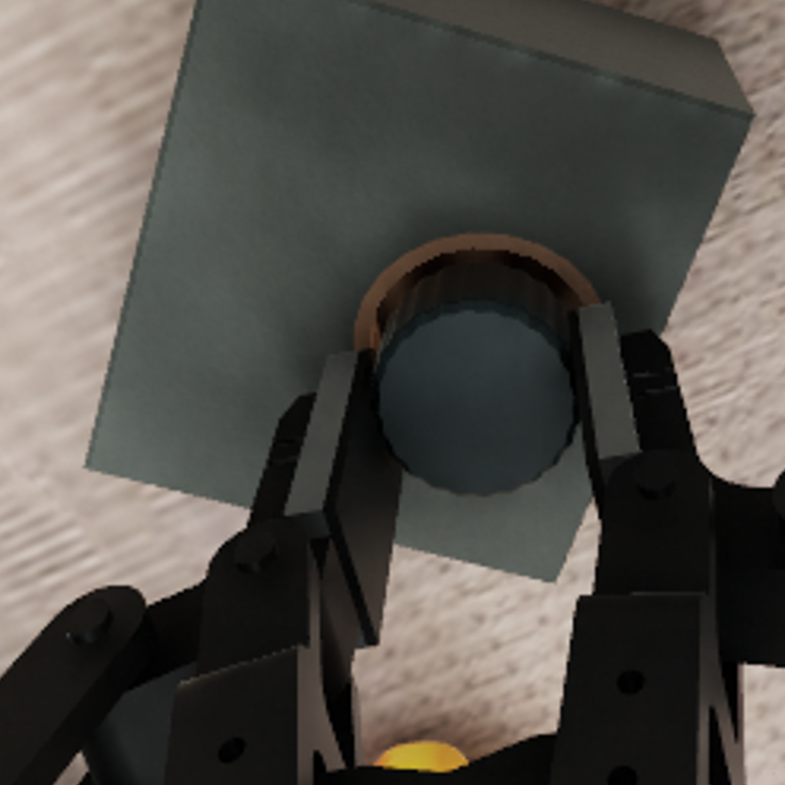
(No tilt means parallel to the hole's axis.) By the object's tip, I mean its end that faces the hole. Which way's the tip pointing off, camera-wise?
Away from the camera.
